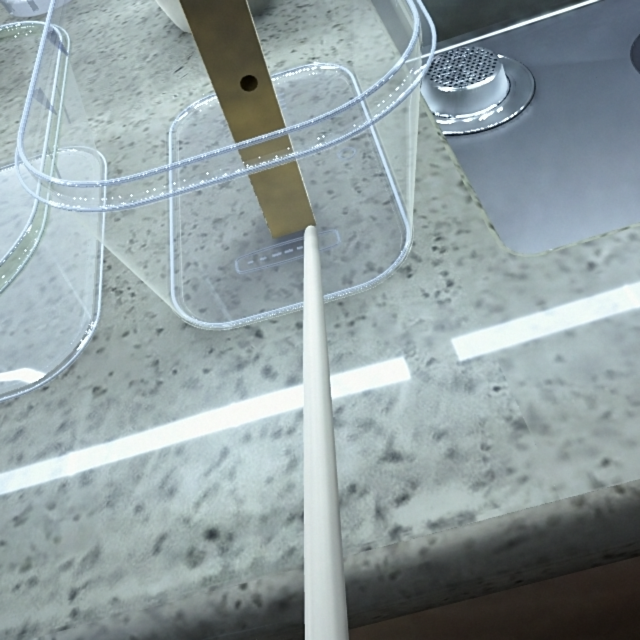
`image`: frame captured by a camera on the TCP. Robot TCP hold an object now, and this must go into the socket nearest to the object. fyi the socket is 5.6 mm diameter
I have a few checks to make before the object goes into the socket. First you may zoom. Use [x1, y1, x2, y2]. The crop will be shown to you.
[140, 10, 480, 350]
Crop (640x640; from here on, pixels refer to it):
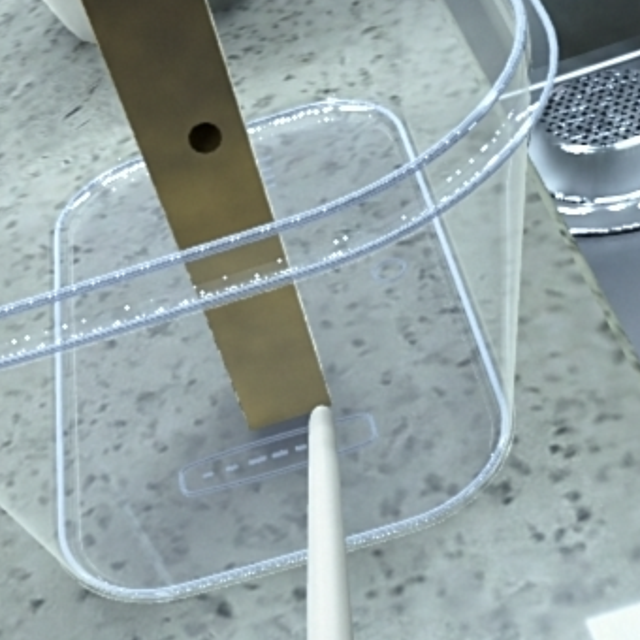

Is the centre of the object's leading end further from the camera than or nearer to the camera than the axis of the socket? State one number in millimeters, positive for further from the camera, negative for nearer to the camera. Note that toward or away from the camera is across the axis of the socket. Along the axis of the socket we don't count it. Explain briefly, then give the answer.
Leading end at [321, 411], socket at [205, 138]
Gap along the axis ≈ 61.9 mm
Pushed straight in, it lands at [255, 182]
Its miss has a component of 56.5 px further from the camera
Scale that way ≈ 5.34 px/mm
Offset = 56.5 / 5.34 = 10.6 mm
Answer: 10.6

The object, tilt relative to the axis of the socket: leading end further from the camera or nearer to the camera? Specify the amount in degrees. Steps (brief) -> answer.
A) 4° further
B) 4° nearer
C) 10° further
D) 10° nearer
Leading end at [321, 411]
30 mm back along its center line: [326, 542]
If it were straight, that would be at [365, 564]
The difference has a component of 27.1 px nearer to the camera
At about 5.28 px/mm, that's 27.1 / 5.28 = 5.1 mm
Its back end leans asin(5.1 / 30) = 10° that way, so its leading end points further from the camera
Answer: C

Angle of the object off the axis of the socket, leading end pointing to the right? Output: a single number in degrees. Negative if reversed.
8

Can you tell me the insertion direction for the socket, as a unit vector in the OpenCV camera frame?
[-0.20, -0.74, 0.65]

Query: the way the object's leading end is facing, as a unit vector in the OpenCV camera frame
[-0.03, -0.65, 0.76]
